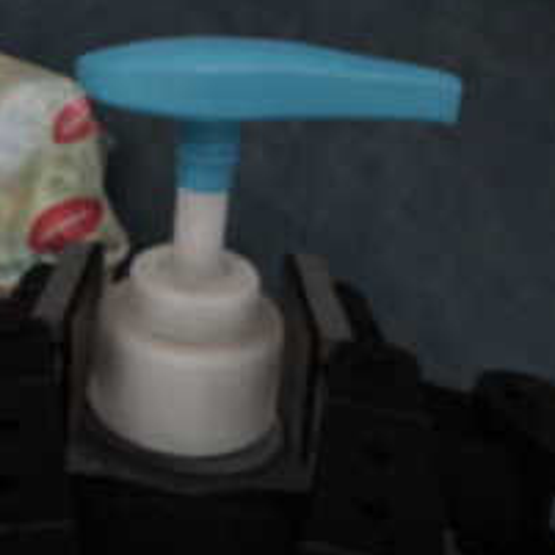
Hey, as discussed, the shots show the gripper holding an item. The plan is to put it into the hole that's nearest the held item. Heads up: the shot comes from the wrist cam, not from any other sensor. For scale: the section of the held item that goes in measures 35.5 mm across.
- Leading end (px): [182, 395]
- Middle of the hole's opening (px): [175, 402]
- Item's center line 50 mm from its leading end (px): [207, 147]
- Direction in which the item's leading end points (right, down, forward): [-0.08, 0.96, 0.26]
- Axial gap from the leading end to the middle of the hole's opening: 5.3 mm
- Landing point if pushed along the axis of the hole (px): [176, 420]
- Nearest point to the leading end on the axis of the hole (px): [180, 378]
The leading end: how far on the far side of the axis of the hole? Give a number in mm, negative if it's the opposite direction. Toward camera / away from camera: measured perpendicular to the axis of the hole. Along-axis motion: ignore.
-6.2
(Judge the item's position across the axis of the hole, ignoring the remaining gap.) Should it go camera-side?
No.
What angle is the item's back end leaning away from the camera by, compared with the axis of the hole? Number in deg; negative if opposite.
-5
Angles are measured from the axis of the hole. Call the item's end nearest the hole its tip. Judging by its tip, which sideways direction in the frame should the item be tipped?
Left
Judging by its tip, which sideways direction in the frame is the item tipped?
Right
